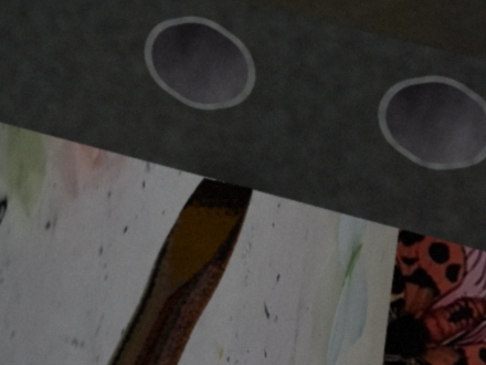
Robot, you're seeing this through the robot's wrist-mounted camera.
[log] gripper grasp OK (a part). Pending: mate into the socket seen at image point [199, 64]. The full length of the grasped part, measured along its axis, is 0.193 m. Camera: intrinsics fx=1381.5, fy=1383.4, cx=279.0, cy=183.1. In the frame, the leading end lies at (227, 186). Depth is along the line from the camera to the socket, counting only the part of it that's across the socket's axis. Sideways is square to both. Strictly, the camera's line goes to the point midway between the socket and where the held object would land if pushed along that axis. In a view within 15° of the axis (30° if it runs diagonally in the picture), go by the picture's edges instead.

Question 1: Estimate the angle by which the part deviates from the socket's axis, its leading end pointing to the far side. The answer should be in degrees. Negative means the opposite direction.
4

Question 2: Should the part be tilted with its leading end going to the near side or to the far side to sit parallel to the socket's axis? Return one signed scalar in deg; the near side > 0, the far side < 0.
4

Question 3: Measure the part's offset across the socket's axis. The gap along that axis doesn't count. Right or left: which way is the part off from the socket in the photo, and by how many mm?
Right, 9.0 mm

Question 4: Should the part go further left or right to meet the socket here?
left

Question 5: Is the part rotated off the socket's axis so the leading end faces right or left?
left

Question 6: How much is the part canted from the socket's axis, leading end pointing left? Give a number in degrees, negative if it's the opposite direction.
2

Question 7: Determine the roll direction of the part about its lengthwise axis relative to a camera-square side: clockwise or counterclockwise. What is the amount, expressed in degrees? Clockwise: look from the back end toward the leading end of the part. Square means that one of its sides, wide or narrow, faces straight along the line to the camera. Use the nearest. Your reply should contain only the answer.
16° counterclockwise
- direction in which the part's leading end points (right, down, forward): [0.23, -0.54, 0.81]
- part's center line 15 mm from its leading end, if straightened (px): (172, 281)
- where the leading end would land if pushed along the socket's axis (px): (277, 99)
